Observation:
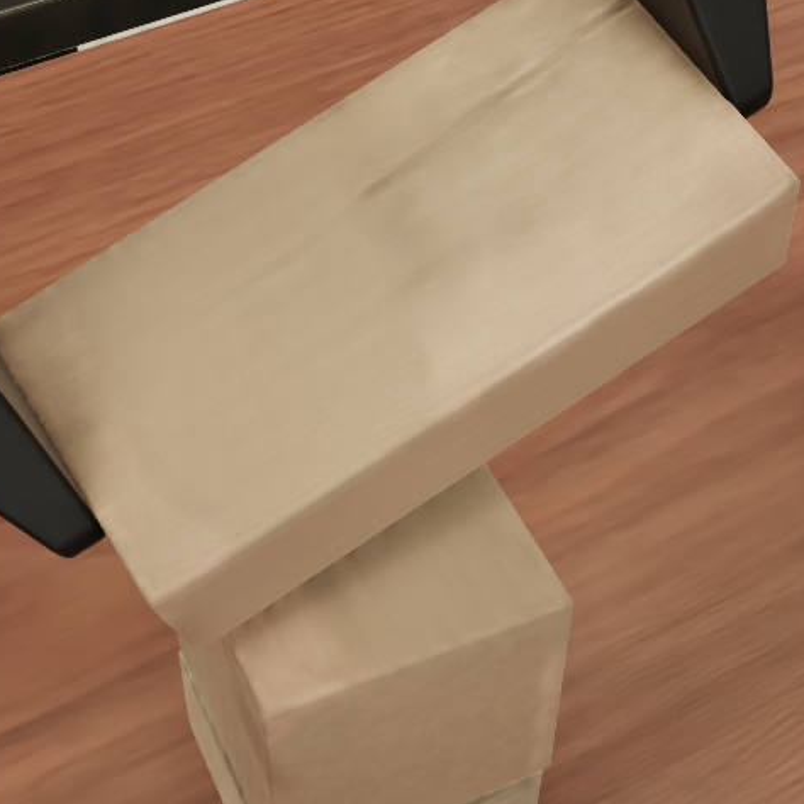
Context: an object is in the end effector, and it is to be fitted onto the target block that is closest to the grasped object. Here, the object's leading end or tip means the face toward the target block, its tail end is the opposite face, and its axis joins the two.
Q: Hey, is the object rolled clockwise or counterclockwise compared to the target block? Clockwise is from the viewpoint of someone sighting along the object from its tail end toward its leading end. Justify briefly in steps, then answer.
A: Across its leading end, its midline runs from (115, 519) to (686, 147)
Matched to the target block, that would run from (100, 490) to (706, 173)
So it's rolled about 6° counterclockwise
Final answer: counterclockwise

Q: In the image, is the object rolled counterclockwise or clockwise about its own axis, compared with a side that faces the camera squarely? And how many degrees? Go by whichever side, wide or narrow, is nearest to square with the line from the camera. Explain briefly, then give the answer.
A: Across its leading end, its midline runs from (115, 519) to (686, 147)
Square to the camera, that would run from (82, 439) to (732, 220)
So it's rolled about 16° counterclockwise
Final answer: counterclockwise, 16°

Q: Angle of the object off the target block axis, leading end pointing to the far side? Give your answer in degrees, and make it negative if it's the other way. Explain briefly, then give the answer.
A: If it were straight, the object would be seen about 46° from end-on
It's seen about 26° from end-on
Its tail end leans 46 - 26 = 20° to the near side, so its leading end points to the far side
Final answer: 20

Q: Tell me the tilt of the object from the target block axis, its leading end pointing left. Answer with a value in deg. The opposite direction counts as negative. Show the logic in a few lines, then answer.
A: Leading end at (406, 330)
10 mm back along its center line: (389, 279)
If it were straight, that would be at (407, 244)
The difference has a component of 18.7 px left
At about 12.06 px/mm, that's 18.7 / 12.06 = 1.6 mm
Its tail end leans asin(1.6 / 10) = 9° that way, so its leading end points right
Final answer: -9

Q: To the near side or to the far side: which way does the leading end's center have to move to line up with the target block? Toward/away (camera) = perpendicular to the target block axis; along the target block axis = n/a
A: near side

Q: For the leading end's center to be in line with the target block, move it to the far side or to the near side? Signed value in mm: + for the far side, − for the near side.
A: -10.5
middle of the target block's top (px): (357, 533)
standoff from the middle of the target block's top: 15.5 mm
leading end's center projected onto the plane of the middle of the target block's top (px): (404, 446)
